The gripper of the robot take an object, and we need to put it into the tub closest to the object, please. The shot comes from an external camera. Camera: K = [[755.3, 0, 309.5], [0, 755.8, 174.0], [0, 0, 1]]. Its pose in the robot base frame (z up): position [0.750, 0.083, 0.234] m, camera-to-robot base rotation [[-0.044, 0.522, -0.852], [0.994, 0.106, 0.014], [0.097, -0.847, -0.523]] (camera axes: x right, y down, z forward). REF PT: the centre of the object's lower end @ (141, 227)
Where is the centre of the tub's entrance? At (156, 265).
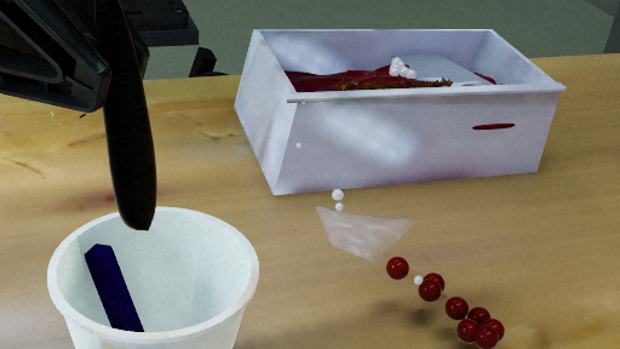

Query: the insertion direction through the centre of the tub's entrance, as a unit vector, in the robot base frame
[0.00, 0.00, -1.00]
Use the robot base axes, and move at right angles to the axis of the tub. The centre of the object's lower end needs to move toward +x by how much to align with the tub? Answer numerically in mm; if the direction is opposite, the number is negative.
-29.1
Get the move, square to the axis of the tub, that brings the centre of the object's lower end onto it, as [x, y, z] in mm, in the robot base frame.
[-29.1, -2.4, 0.0]
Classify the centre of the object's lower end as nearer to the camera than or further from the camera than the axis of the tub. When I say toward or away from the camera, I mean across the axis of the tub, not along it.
Nearer
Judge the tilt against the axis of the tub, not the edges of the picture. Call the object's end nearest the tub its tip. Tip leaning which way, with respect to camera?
Away from the camera.
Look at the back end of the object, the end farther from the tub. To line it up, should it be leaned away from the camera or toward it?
Away
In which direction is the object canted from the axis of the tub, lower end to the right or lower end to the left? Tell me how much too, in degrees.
Right, 5°
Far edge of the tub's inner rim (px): (154, 210)
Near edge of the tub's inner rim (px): (157, 332)
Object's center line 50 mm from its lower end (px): (120, 77)
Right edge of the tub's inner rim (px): (250, 261)
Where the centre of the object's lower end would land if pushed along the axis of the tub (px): (143, 321)
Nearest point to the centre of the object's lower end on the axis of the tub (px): (154, 175)
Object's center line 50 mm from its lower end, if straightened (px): (137, 73)
